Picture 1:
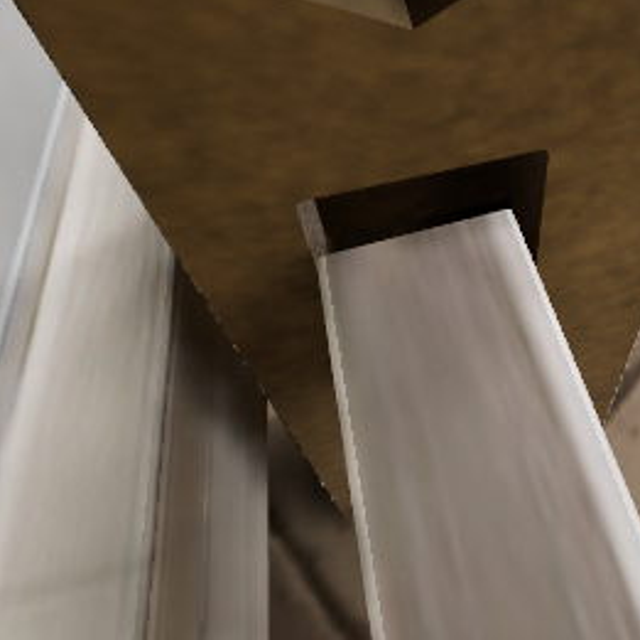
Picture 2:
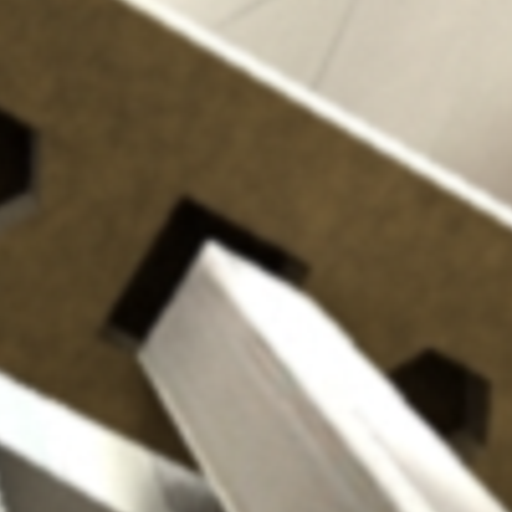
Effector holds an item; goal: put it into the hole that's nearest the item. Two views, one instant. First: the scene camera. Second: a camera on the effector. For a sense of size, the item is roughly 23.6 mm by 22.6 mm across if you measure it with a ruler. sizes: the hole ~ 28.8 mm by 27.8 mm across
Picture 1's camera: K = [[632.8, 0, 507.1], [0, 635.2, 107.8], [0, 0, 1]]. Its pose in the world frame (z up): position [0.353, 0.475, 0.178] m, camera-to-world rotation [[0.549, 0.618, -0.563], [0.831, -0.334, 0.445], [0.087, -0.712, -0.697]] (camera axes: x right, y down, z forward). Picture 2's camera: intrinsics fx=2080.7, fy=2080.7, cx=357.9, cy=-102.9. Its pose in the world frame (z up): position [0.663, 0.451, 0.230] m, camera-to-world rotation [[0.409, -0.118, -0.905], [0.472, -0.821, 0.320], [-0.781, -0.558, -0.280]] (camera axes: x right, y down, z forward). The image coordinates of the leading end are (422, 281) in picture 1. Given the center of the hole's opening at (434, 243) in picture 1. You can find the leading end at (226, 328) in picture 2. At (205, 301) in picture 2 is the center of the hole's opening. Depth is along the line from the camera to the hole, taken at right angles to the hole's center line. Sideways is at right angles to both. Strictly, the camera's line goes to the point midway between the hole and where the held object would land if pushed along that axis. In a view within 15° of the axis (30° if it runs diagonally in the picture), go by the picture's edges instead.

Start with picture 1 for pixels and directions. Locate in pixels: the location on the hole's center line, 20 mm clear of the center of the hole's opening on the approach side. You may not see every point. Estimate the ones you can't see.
(474, 400)
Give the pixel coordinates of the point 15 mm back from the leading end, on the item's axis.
(453, 394)
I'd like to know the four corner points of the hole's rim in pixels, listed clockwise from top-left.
(293, 202), (549, 148), (535, 272), (336, 324)
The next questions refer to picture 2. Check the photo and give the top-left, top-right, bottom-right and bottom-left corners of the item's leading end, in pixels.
(208, 240), (314, 300), (243, 416), (136, 357)
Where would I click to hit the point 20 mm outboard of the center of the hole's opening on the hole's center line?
(228, 338)
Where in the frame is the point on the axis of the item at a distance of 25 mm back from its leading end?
(258, 372)
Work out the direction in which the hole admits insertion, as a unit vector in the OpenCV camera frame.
[-0.26, -0.12, 0.96]
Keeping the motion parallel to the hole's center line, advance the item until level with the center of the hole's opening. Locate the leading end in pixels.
(224, 325)
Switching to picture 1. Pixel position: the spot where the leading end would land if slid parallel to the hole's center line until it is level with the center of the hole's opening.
(420, 269)
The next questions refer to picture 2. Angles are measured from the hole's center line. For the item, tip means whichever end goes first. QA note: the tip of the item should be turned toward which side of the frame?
Right
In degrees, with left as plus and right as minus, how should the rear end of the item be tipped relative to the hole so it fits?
+2°
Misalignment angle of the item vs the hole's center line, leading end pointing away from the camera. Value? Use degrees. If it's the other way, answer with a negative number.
1
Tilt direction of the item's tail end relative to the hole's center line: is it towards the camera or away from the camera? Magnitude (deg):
1 degree towards
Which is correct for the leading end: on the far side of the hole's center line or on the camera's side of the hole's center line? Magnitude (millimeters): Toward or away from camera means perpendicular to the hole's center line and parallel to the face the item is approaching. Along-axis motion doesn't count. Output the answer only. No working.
6 mm to the far side
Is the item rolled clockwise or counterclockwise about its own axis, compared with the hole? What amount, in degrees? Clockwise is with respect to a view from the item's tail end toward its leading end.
1 degree clockwise
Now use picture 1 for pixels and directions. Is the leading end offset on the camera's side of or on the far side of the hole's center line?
far side
